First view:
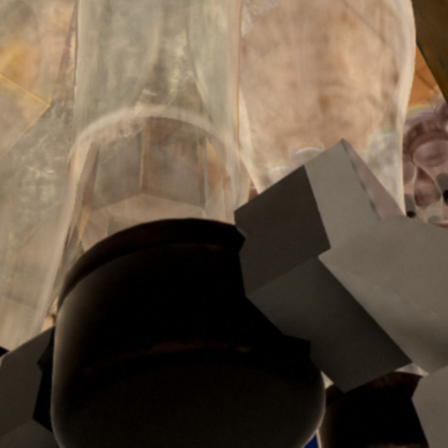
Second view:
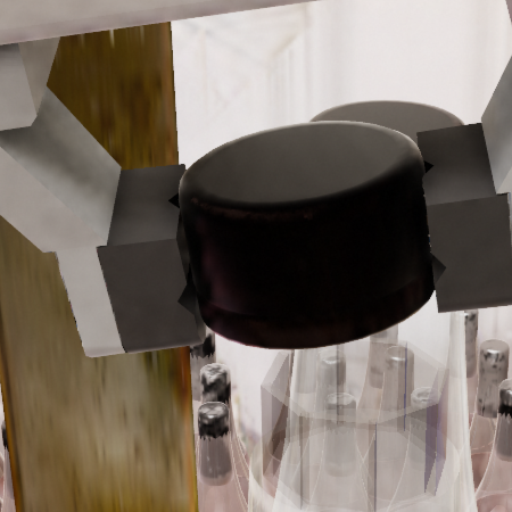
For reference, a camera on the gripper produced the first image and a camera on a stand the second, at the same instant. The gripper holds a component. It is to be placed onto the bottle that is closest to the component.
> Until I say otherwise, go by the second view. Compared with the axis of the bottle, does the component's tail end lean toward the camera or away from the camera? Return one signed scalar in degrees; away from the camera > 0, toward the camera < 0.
0

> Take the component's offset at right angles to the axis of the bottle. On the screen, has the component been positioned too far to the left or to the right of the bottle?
It has been positioned too far to the left.

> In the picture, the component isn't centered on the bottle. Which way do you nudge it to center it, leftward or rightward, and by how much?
Rightward, 4.8 mm

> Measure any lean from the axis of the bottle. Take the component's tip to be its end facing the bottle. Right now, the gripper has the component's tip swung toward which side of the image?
Right

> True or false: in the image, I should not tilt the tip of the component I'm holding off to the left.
False
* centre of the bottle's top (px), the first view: (150, 245)
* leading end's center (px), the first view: (175, 302)
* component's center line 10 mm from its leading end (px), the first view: (183, 369)
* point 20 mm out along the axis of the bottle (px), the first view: (145, 371)
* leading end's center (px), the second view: (317, 292)
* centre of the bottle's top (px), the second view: (356, 376)
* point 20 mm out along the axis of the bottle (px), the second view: (356, 233)
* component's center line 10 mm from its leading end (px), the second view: (306, 219)
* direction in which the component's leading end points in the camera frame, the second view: [0.14, 0.88, 0.46]
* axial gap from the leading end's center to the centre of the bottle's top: 12.0 mm
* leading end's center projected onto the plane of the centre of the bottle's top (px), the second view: (318, 377)
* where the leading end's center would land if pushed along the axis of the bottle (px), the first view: (175, 231)

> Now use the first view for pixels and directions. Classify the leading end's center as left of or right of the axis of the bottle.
right

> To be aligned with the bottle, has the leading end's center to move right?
no

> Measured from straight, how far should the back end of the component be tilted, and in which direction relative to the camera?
5°, away from the camera

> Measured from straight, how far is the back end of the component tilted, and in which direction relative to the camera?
5°, toward the camera
